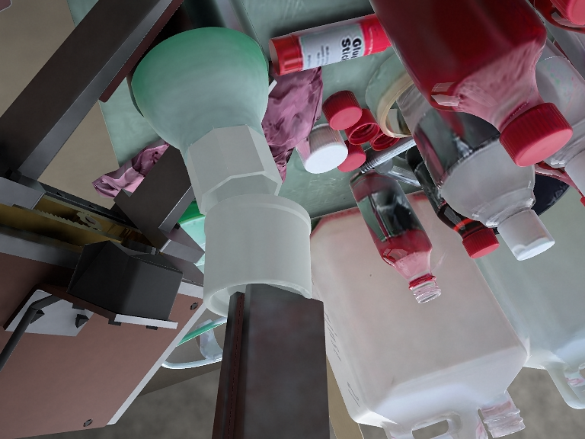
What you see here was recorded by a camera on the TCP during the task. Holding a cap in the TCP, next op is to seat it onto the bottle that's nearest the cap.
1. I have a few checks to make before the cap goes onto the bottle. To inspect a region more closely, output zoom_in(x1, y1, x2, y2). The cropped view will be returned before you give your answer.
zoom_in(170, 130, 380, 340)
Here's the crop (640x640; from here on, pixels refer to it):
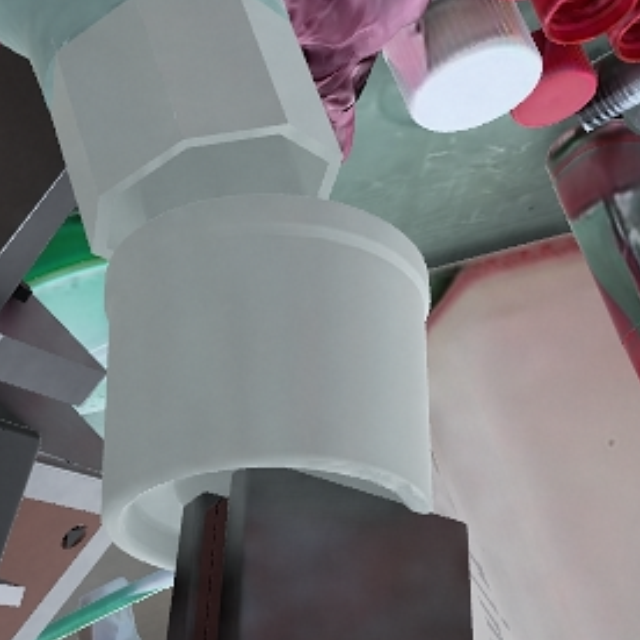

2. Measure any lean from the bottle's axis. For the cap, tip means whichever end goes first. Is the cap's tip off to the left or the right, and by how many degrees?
The right, 17°

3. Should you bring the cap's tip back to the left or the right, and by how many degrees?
The left, 17°

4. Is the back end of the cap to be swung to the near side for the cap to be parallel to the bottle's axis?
no

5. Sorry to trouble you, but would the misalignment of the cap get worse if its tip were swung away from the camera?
Yes

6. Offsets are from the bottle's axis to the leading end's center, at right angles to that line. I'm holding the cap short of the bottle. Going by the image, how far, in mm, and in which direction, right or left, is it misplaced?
2.3 mm, right

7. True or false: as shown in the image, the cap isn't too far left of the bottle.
True

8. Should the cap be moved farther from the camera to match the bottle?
No

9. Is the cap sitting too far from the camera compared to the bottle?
Yes

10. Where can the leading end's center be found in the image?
(268, 274)

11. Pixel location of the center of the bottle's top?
(218, 205)

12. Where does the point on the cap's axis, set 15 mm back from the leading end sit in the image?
(268, 414)

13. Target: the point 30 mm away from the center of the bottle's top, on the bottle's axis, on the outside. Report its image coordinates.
(315, 487)

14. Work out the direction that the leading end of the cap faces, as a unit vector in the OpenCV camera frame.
[-0.04, -0.85, 0.52]

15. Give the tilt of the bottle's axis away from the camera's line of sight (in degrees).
60°

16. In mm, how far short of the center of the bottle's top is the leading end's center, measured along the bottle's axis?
6.6 mm

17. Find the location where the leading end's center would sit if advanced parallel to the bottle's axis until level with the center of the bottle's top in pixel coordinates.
(248, 218)

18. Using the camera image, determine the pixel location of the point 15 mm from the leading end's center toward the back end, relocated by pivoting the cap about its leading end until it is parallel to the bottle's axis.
(316, 410)
